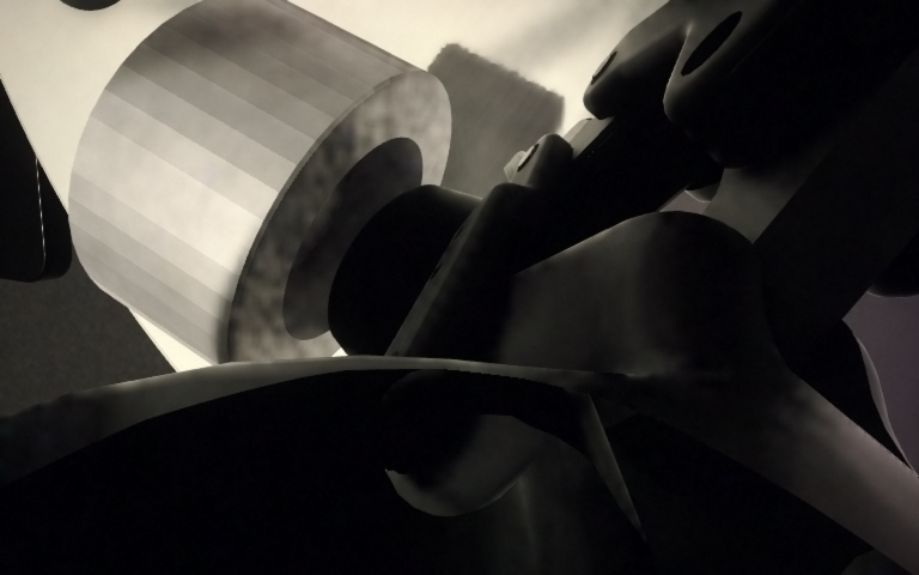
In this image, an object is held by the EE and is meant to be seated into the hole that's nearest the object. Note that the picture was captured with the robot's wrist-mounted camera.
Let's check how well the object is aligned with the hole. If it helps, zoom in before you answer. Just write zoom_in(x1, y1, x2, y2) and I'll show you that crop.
zoom_in(150, 20, 570, 440)
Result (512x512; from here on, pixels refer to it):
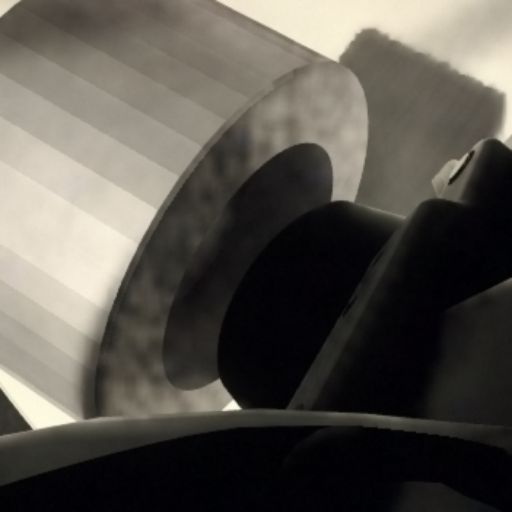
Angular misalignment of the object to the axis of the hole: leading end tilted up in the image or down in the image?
Up
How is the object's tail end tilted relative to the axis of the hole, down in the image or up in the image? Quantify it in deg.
Down, 3 degrees
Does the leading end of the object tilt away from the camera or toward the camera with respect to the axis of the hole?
Away
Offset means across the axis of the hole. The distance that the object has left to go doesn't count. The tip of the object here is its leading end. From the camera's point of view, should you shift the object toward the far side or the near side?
The near side
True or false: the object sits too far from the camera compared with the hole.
True
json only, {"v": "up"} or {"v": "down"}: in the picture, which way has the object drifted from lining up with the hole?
{"v": "down"}
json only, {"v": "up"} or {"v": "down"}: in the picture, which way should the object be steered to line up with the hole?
{"v": "up"}
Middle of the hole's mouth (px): (257, 271)
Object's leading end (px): (298, 300)
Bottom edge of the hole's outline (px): (185, 390)
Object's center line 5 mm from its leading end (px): (315, 312)
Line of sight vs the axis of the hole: 69 degrees
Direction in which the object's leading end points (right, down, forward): [-0.78, -0.51, 0.36]
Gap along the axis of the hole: 10 mm
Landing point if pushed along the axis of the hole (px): (259, 278)
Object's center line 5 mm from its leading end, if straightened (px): (317, 312)
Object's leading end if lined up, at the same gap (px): (295, 294)
